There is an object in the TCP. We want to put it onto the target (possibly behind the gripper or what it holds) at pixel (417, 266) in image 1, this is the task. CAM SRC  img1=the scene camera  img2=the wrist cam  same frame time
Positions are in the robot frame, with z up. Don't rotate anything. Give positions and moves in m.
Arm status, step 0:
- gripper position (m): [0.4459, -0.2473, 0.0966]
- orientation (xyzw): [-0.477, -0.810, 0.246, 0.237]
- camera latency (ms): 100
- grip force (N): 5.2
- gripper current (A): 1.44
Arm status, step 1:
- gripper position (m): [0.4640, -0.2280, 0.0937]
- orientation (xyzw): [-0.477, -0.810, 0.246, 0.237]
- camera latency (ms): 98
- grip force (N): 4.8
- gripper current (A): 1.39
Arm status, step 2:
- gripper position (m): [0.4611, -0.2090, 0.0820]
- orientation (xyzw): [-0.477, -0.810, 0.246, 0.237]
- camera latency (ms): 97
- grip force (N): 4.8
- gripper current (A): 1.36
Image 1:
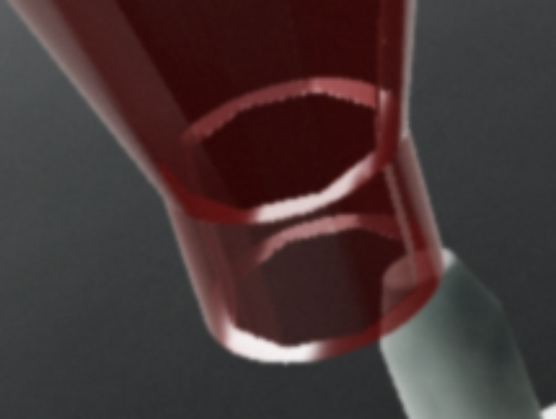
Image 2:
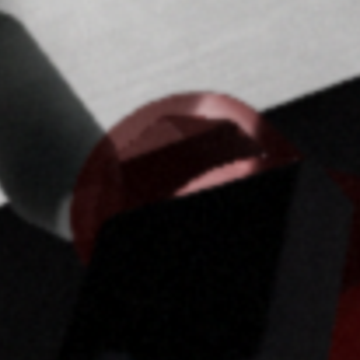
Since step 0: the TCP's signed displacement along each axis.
[0.0152, 0.0383, -0.0146]
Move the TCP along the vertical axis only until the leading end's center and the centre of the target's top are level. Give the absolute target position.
[0.4611, -0.2090, 0.0795]
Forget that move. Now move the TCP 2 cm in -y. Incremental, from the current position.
[0.0000, -0.0200, 0.0000]
